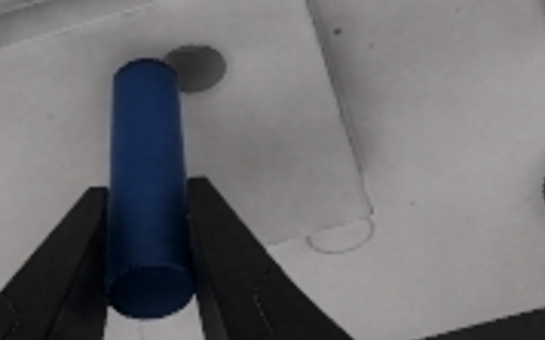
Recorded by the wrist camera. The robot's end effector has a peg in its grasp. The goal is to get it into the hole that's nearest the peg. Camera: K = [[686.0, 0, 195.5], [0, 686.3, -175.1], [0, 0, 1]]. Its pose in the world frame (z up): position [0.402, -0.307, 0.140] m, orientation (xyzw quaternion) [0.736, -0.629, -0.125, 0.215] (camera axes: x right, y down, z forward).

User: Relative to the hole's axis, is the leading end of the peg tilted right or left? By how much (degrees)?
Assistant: 0.2 degrees left
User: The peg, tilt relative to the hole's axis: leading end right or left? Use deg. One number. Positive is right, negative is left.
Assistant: -0.2
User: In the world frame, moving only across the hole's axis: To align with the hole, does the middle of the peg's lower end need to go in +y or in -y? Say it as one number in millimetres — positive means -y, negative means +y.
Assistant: 11.5
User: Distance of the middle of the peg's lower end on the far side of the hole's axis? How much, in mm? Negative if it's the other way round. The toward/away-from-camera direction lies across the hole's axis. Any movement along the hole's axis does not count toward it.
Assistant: -0.6
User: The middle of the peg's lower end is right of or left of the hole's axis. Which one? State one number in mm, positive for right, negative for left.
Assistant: -11.7
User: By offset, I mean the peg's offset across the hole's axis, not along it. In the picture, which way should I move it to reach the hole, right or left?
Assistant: right
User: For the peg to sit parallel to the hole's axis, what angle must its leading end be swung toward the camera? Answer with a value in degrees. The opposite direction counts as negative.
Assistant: 4.3
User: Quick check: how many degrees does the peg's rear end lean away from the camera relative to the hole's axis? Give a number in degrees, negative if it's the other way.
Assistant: -4.3
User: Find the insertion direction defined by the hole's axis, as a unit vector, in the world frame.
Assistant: [0.00, 0.00, -1.00]
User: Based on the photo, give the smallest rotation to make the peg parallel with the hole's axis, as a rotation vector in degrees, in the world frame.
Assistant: [1, -4, 0]
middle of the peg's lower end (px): (145, 82)
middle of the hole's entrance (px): (192, 69)
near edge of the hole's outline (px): (191, 45)
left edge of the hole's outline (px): (158, 72)
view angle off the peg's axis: 44.5 degrees
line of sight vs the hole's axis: 48.2 degrees
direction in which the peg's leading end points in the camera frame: [-0.09, -0.41, 0.91]
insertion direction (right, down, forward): [-0.09, -0.47, 0.88]
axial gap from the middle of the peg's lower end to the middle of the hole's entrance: 3.0 mm
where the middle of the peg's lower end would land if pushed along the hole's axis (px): (145, 72)
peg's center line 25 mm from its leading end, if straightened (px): (147, 177)
